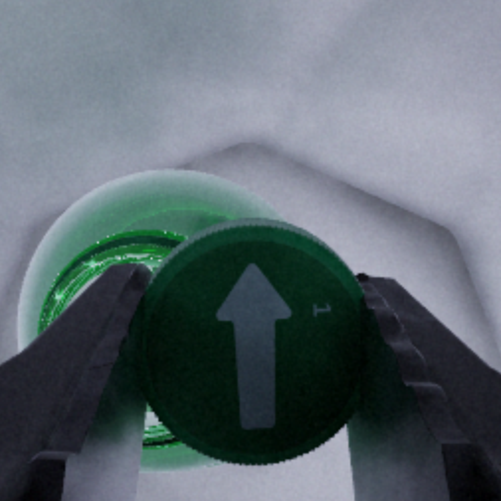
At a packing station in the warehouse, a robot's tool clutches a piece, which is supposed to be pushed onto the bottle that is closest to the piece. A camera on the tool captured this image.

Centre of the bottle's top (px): [137, 346]
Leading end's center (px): [253, 332]
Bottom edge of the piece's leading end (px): [252, 444]
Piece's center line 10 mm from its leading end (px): [254, 345]
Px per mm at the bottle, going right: 7.5
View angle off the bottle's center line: 7 degrees
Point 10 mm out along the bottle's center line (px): [129, 351]
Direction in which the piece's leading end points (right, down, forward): [-0.03, -0.11, 0.99]
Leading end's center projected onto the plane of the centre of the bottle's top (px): [252, 330]
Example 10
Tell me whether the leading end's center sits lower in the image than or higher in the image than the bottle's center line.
Higher
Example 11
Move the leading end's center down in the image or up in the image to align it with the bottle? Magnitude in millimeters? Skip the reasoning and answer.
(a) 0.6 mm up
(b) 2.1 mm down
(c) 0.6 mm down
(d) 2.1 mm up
b
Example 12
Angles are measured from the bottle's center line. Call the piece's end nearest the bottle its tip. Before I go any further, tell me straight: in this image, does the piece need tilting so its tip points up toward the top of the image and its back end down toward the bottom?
No
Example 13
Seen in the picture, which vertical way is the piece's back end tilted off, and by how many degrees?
Down, 6°
